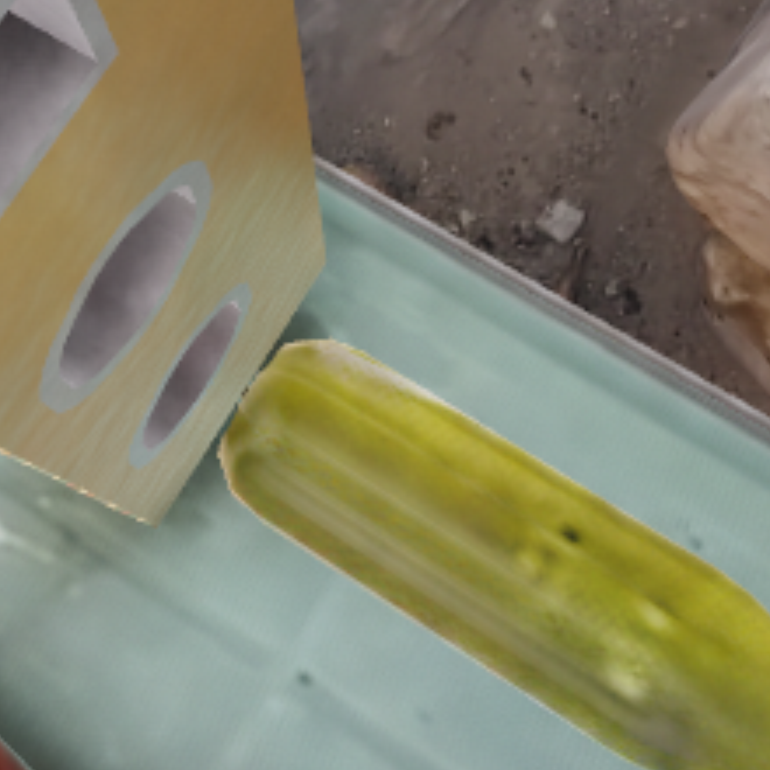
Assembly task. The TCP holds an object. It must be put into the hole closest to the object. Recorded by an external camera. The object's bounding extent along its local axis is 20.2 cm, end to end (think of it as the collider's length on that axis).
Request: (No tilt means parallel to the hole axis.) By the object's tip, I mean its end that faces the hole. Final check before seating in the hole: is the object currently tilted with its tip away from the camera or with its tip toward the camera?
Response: It is tilted with its tip 3° away from the camera.
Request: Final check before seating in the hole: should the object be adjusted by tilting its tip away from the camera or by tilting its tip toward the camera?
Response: It should be adjusted by tilting its tip 3° toward the camera.
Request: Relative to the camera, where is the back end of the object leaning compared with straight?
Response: Toward the camera
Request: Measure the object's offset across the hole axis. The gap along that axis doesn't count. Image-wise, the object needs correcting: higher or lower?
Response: Higher
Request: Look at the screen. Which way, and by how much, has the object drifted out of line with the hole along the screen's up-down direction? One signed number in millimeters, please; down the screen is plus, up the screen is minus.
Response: +2.9 mm
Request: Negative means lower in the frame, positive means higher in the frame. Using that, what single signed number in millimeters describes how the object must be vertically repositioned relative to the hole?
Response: +2.9 mm
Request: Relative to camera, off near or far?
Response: Far
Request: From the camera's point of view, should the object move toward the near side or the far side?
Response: Toward the near side.
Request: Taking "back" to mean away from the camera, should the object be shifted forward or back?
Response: forward
